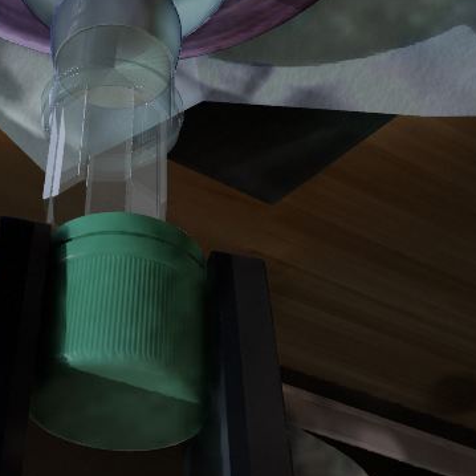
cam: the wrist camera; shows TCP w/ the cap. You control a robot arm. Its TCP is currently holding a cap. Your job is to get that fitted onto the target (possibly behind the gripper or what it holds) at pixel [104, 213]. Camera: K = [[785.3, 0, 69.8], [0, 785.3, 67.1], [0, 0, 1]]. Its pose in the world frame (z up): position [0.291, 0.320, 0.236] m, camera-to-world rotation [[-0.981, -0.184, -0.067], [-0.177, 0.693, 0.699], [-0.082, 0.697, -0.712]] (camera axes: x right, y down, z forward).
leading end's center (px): [122, 263]
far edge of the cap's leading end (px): [119, 309]
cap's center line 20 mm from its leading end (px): [115, 392]
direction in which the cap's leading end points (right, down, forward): [0.10, -0.65, 0.75]
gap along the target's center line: 8.6 mm
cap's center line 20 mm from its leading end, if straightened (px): [117, 396]
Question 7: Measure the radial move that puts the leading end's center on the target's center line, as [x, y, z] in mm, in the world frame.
[3.1, 0.3, 0.0]
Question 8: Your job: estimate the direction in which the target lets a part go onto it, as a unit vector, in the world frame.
[0.00, 0.00, -1.00]
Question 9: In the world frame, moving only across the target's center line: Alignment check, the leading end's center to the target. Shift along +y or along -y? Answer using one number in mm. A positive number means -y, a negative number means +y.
-0.3
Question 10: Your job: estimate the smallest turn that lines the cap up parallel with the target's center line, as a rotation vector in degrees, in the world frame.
[-3, -1, 0]
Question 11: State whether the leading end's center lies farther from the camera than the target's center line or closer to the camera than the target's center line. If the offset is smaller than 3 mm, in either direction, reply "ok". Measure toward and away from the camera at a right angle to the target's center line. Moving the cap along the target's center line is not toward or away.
ok
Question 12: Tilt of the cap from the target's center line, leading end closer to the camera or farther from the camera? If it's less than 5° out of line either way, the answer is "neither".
neither
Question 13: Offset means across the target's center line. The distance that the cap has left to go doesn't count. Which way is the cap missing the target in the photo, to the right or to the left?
It's missing it to the right.
